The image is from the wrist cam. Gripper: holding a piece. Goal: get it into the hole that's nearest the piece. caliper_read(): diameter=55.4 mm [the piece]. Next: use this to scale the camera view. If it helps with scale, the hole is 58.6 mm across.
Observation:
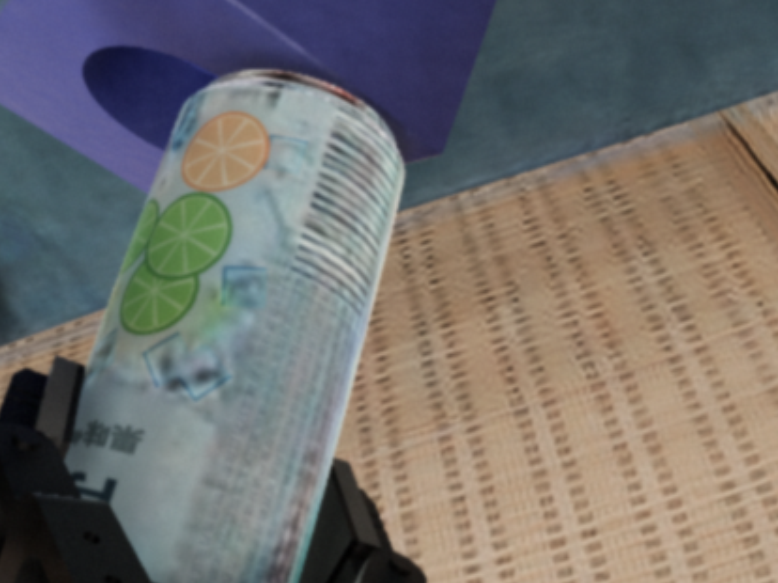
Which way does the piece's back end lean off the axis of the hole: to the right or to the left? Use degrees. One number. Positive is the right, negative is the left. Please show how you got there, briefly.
Leading end at x=296, y=132
50 mm back along its center line: x=237, y=321
If it were straight, that would be at x=213, y=317
The difference has a component of 21.5 px to the right
At about 4.53 px/mm, that's 21.5 / 4.53 = 4.7 mm
Its back end leans asin(4.7 / 50) = 5° that way, so its leading end points to the left
Final answer: 5
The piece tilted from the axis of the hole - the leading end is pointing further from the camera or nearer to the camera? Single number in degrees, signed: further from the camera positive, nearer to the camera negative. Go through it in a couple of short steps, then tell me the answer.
Leading end at x=296, y=132
50 mm back along its center line: x=237, y=321
If it were straight, that would be at x=213, y=317
The difference has a component of 5.5 px nearer to the camera
At about 1.16 px/mm, that's 5.5 / 1.16 = 4.7 mm
Its back end leans asin(4.7 / 50) = 5° that way, so its leading end points further from the camera
Final answer: 5
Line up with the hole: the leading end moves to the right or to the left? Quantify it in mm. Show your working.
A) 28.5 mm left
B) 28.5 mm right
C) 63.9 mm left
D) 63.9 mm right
Leading end at x=296, y=132, hole at x=180, y=113
Gap along the axis ≈ 3.8 mm
Pushed straight in, it lands at x=301, y=119
Its miss has a component of 112.0 px to the right
Scale that way ≈ 3.93 px/mm
Offset = 112.0 / 3.93 = 28.5 mm
Final answer: A
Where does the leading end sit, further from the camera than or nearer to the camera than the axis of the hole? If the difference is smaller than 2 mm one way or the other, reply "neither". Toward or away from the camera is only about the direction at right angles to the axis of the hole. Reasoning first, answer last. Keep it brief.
Leading end at x=296, y=132, hole at x=180, y=113
Gap along the axis ≈ 3.8 mm
Pushed straight in, it lands at x=301, y=119
Its miss has a component of 46.7 px nearer to the camera
Scale that way ≈ 1.71 px/mm
Offset = 46.7 / 1.71 = 27.3 mm
Final answer: nearer
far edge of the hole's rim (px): x=167, y=152
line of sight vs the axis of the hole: 66 deg
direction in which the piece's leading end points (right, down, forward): [0.28, -0.90, 0.33]
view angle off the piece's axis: 59 deg
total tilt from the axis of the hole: 8 deg
